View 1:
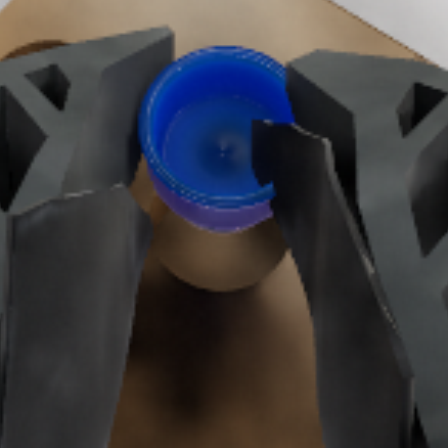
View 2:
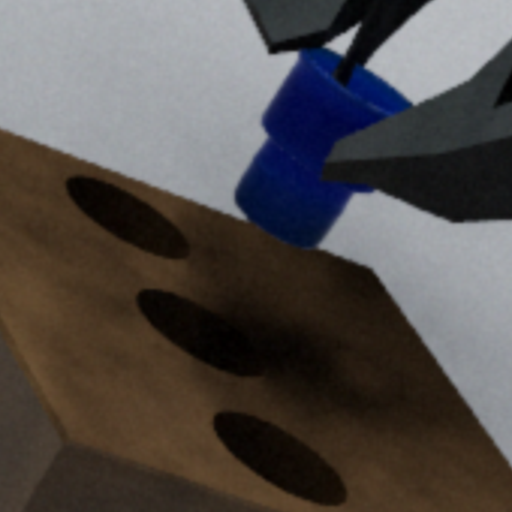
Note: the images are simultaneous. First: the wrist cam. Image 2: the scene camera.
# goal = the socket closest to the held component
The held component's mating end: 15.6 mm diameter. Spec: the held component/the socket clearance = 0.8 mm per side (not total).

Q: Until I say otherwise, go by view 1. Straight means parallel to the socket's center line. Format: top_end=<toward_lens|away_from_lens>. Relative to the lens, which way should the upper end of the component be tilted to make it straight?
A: top_end=away_from_lens
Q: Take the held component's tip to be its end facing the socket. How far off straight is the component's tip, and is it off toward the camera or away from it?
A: 3.6°, away from the camera
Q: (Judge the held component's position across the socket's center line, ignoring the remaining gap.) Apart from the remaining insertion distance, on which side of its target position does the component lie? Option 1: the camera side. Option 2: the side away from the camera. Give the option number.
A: 1
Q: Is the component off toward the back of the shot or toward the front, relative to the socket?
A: Toward the front
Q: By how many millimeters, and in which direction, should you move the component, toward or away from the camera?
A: 1.0 mm away from the camera
